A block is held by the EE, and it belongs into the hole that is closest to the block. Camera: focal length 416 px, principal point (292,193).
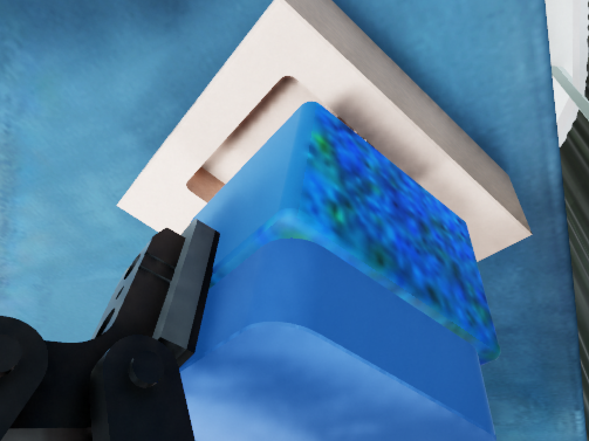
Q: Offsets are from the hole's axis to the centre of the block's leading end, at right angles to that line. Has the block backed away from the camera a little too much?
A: No
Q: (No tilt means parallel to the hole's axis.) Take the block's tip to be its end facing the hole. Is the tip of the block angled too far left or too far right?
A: Too far left
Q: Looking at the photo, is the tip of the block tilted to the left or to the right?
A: To the left.
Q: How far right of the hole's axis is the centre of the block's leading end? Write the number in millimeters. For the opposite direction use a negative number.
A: 10.1
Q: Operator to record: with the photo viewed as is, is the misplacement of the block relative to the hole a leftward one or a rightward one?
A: Rightward
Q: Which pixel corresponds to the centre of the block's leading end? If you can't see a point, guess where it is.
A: (321,224)
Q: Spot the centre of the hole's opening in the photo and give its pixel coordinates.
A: (298,189)
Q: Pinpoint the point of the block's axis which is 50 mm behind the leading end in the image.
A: (306,376)
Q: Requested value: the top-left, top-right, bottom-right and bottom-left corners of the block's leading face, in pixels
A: (310,95), (471,226), (329,307), (187,223)
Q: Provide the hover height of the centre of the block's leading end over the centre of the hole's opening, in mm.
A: 22.6 mm
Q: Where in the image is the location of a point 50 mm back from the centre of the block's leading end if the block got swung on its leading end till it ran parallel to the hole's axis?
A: (299,373)
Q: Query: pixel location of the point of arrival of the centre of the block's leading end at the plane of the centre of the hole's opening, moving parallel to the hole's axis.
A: (328,182)
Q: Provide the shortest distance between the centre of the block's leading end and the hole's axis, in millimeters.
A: 11.8 mm
